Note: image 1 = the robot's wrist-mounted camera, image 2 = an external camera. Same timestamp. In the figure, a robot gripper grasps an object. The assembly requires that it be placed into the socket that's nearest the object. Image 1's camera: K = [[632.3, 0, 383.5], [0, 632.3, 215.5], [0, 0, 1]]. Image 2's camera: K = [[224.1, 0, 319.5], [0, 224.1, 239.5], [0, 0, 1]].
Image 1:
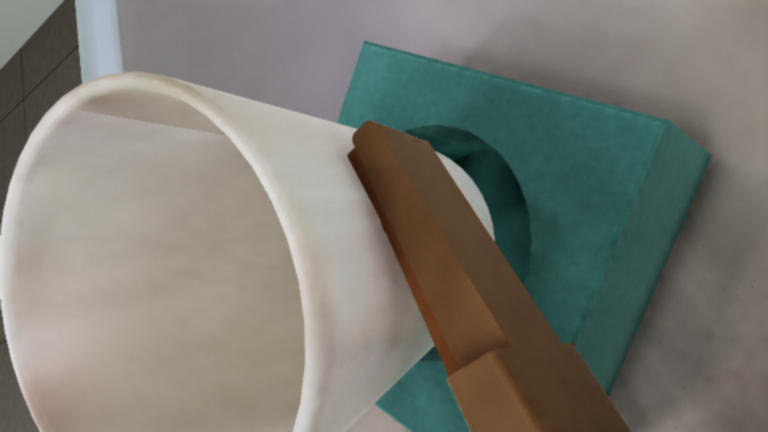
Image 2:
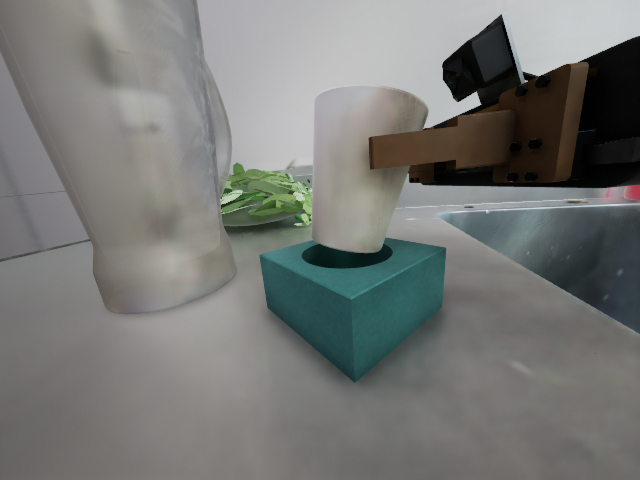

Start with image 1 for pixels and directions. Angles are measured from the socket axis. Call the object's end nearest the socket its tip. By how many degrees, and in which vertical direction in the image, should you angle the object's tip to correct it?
10° down
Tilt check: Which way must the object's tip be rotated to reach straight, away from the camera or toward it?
The tip must be rotated 8° toward the camera.
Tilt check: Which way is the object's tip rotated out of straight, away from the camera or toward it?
The tip is rotated 8° away from the camera.
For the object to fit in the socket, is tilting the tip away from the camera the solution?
No
